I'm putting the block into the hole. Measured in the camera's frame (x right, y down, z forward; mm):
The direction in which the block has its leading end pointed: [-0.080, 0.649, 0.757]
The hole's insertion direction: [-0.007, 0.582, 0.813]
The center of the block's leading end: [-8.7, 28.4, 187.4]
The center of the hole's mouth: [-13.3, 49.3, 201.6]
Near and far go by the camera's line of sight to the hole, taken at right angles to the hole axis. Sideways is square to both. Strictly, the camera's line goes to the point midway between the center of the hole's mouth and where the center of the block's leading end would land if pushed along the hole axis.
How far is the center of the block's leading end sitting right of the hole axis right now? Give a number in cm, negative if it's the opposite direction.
+0.5

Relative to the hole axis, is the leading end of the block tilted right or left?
Left

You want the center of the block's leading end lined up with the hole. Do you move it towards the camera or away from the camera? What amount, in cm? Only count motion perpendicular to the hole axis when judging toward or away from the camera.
Towards, 0.8 cm

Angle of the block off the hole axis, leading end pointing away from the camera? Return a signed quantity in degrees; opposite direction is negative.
-4
